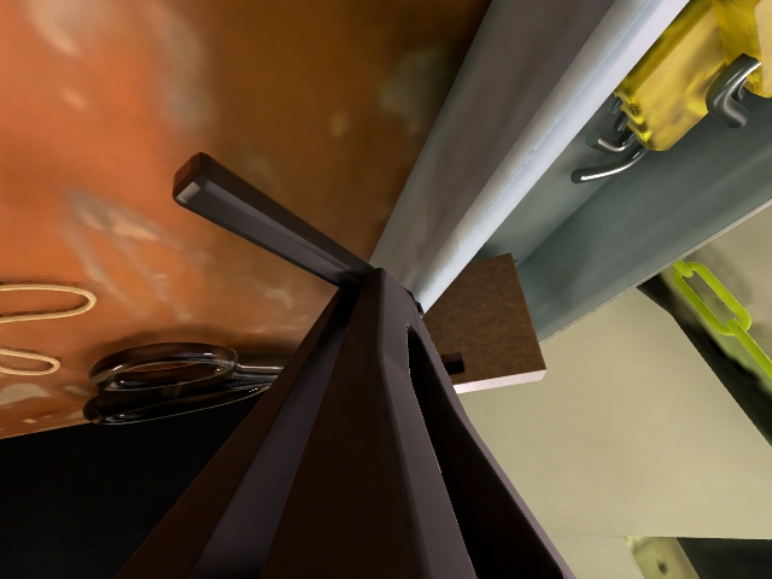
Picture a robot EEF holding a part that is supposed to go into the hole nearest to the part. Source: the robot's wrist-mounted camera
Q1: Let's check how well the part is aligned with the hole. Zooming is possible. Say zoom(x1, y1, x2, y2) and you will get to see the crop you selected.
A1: zoom(280, 260, 460, 440)
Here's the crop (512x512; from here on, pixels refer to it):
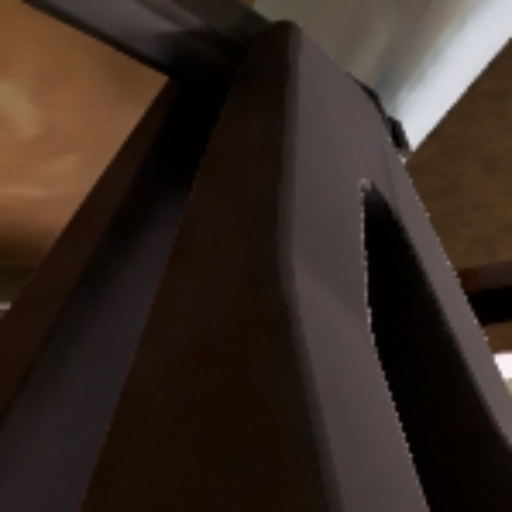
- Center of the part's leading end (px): (359, 148)

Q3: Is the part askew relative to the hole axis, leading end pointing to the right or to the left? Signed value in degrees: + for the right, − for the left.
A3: 12

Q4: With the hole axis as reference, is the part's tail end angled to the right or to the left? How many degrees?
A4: Left, 12 degrees

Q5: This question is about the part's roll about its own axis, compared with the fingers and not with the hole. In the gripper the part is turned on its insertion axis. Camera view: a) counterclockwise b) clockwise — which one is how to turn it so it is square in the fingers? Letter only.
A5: b

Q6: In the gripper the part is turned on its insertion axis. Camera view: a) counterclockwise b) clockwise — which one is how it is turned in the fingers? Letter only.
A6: a

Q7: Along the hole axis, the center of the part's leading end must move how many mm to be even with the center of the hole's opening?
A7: Unclear from nearly end-on: about 61 to 78 mm. A side view would settle it.

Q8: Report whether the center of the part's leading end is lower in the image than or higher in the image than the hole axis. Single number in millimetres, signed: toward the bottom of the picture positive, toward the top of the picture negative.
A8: -4.4
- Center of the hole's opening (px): (482, 295)
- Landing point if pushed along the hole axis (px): (474, 268)
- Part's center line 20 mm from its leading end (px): (252, 87)

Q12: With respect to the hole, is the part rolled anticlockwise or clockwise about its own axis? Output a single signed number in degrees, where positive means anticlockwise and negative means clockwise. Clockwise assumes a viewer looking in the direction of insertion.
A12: 12

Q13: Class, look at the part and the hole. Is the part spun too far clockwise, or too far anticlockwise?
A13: anticlockwise
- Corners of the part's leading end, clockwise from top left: (305, 140), (392, 90), (418, 157), (327, 206)
